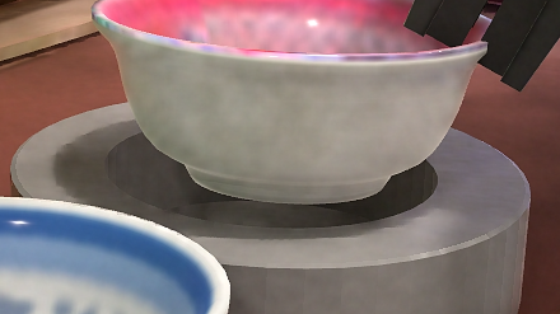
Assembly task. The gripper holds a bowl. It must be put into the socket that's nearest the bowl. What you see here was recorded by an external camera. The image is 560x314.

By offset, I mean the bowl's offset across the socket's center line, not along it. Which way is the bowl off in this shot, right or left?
It's off to the right.
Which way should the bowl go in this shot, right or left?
It should go left.
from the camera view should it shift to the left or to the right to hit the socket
to the left
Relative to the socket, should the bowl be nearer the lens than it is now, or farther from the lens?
Farther
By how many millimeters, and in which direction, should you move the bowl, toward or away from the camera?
14.3 mm away from the camera
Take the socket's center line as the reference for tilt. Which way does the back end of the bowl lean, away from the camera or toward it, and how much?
Away from the camera, 5 degrees.
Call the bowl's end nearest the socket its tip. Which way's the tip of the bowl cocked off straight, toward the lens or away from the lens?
Toward
